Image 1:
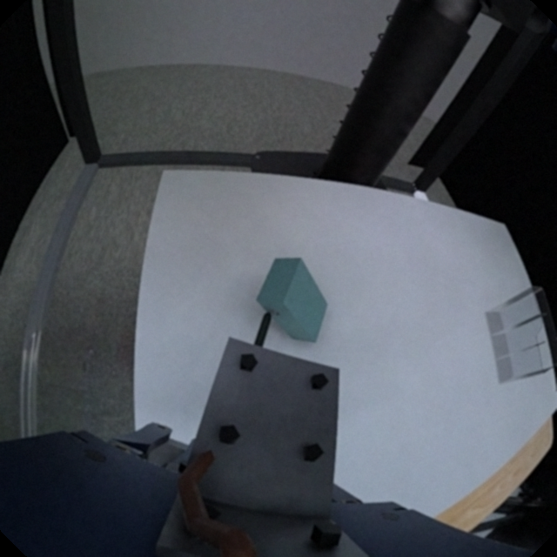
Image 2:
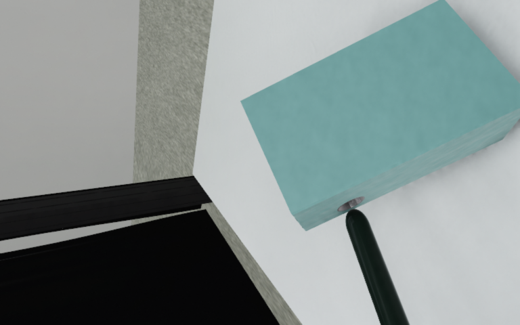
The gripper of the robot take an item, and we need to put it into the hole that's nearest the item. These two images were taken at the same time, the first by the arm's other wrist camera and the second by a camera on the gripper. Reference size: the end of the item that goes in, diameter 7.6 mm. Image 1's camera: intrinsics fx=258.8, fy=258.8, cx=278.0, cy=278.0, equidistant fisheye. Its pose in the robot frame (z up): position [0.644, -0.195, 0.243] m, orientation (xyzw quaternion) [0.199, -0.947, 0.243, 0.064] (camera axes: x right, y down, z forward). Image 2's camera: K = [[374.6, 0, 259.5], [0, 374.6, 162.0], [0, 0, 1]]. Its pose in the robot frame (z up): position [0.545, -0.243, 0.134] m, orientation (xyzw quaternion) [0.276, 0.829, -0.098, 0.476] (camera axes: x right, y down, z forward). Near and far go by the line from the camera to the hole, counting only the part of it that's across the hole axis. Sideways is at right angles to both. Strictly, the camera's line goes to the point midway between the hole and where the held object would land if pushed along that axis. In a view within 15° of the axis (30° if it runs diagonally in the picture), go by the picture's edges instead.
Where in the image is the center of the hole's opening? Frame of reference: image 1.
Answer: [274, 312]

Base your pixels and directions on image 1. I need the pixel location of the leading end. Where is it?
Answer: [268, 312]

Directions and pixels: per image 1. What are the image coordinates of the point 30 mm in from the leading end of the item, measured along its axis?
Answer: [258, 343]

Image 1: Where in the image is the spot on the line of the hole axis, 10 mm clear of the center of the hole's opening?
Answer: [269, 323]

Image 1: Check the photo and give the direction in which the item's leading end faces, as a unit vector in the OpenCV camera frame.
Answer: [0.23, -0.71, 0.67]

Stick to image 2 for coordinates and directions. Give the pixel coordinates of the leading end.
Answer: [351, 209]

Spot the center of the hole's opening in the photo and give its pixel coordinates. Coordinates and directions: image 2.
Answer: [351, 204]

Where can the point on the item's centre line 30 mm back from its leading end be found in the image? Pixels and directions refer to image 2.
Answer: [385, 299]

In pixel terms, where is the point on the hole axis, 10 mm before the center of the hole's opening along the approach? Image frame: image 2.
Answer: [365, 232]

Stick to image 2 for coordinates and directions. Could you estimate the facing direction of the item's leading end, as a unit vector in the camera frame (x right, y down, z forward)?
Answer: [-0.19, -0.79, 0.58]

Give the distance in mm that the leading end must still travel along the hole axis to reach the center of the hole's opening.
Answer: 0.6 mm

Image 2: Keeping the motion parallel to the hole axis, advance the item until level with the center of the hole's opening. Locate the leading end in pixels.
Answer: [351, 208]

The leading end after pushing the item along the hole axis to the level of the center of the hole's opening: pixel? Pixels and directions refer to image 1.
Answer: [269, 311]

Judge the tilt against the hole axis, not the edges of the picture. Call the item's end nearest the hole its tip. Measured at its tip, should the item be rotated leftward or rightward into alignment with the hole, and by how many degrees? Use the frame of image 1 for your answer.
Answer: Rightward, 4°

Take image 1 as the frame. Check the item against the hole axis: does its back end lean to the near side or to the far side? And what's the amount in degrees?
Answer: Near side, 13°

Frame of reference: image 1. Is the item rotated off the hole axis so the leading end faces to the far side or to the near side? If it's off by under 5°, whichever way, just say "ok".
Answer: Far side

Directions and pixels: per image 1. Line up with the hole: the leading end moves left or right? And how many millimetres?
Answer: Right, 4.1 mm

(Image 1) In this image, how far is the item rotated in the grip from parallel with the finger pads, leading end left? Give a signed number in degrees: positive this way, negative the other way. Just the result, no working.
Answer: -3

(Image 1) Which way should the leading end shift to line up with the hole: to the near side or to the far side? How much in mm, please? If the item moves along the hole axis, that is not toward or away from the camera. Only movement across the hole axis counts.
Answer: Near side, 2.9 mm

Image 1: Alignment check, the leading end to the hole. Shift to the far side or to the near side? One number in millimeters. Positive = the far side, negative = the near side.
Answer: -2.9

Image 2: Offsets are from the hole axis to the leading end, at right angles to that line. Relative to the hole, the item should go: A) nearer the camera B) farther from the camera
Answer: A

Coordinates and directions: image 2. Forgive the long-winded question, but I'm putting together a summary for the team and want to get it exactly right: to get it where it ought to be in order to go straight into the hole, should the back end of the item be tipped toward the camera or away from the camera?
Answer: Away
